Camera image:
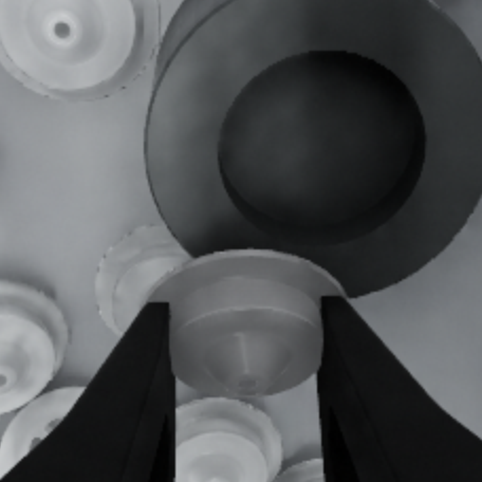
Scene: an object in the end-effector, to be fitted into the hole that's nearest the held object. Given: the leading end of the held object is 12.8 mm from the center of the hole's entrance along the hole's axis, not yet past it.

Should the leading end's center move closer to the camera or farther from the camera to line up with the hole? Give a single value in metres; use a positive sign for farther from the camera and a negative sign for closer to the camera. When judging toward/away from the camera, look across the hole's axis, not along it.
-0.015
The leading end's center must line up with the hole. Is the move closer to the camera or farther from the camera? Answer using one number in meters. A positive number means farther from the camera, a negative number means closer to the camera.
-0.015
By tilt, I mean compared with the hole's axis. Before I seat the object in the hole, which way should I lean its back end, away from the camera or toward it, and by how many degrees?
Toward the camera, by 21 degrees.
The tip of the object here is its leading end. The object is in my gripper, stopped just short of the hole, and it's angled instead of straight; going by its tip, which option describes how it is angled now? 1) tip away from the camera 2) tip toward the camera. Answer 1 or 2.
2
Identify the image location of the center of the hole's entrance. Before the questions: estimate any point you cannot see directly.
(322,153)
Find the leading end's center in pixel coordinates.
(244,311)
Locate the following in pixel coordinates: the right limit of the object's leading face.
(348,298)
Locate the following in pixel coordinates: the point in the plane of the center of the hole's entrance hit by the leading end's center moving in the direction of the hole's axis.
(240,266)
